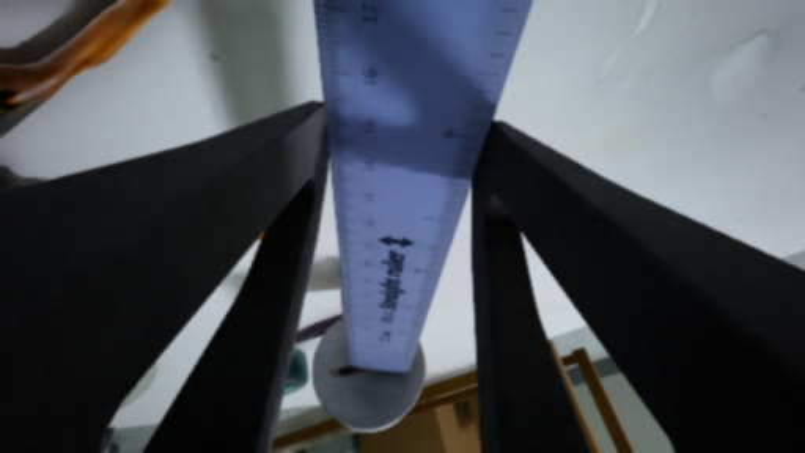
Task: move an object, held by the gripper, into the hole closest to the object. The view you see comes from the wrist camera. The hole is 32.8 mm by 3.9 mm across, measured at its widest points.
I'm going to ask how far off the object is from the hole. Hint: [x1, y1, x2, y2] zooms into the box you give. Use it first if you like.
[300, 240, 460, 400]
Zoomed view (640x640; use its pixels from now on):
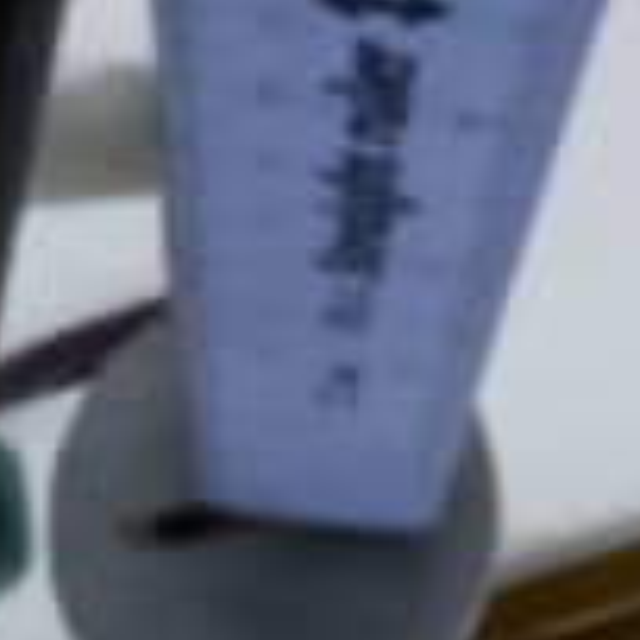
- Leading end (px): (316, 516)
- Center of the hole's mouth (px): (275, 502)
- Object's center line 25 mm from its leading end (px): (323, 454)
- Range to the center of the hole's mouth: 21.3 cm
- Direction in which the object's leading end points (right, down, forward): [-0.08, 0.59, 0.80]
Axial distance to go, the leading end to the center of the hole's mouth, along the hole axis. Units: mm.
Can't tell exactly from nearly end-on: roughly 0 to 10 mm. A look from the side would help.
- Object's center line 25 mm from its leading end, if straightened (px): (320, 478)
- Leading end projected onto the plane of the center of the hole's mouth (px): (316, 517)
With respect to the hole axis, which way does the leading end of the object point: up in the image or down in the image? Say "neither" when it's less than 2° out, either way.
Down
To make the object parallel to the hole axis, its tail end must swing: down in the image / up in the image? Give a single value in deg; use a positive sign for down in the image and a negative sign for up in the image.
6
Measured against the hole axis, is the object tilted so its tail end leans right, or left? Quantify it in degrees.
1° right
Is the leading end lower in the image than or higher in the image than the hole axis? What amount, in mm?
1.7 mm lower
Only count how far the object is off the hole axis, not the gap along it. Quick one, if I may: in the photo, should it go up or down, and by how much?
Up, 1.7 mm
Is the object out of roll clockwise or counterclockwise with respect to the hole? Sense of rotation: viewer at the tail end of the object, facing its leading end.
Clockwise
